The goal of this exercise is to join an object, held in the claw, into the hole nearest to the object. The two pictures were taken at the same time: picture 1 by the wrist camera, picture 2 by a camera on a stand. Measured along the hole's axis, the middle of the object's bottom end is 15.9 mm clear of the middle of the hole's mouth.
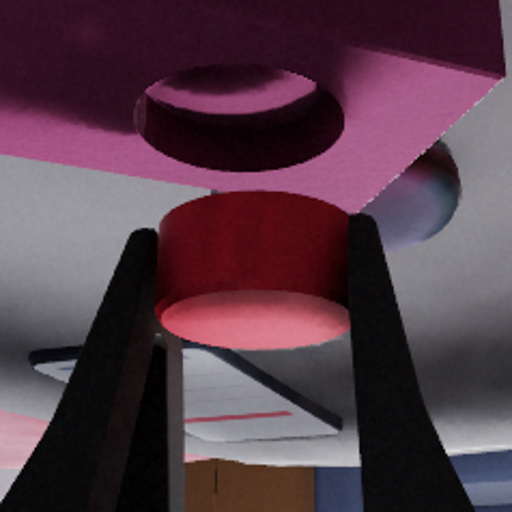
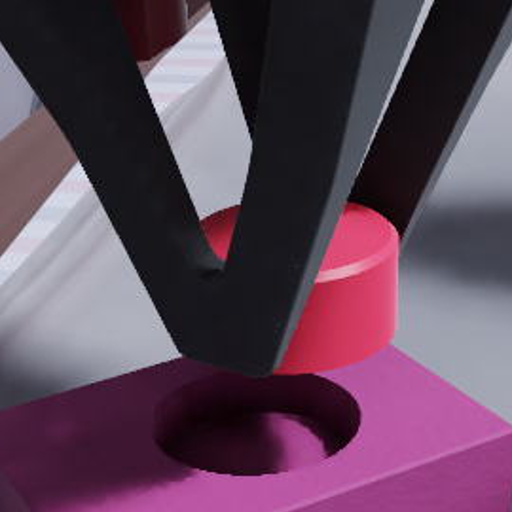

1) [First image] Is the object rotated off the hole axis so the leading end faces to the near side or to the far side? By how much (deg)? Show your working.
If it were straight, the object would be seen about 67° from end-on
It's seen about 67° from end-on
Its rear end leans 67 - 67 = 0°
Answer: 0 degrees
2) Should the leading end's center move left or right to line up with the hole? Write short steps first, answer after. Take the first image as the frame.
Leading end at [257, 234], hole at [239, 123]
Gap along the axis ≈ 15.9 mm
Pushed straight in, it lands at [259, 141]
Its miss has a component of 20.6 px right
Scale that way ≈ 6.47 px/mm
Offset = 20.6 / 6.47 = 3.2 mm
Answer: left
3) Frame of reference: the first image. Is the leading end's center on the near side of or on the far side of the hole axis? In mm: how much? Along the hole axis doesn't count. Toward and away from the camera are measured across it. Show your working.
The first image: leading end at [257, 234], hole at [239, 123]
The second image: leading end at [291, 325], hole at [254, 417]
Let g be the gap along the axis, d the offset away from the first image's camera, and s the offset to the right in the first image
s ≈ 3.2 mm
In the first image it looks 16.3 mm out along the axis: 0.86 g + 0.5 d - 0.01 s = 16.3
In the second image it looks 13.0 mm out along the axis: 0.86 g - 0.35 d + 0.36 s = 13.0
Solving: g = 15.9 mm, d = 5.3 mm
Answer: far side, 5.3 mm
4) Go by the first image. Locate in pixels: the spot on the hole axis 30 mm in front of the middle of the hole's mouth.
[234, 311]
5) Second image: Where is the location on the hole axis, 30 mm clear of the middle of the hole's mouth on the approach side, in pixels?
[244, 231]
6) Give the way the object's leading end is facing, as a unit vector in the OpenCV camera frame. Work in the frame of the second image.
[0.07, 0.84, 0.53]
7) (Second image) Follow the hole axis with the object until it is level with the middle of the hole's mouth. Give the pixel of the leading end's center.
[294, 420]
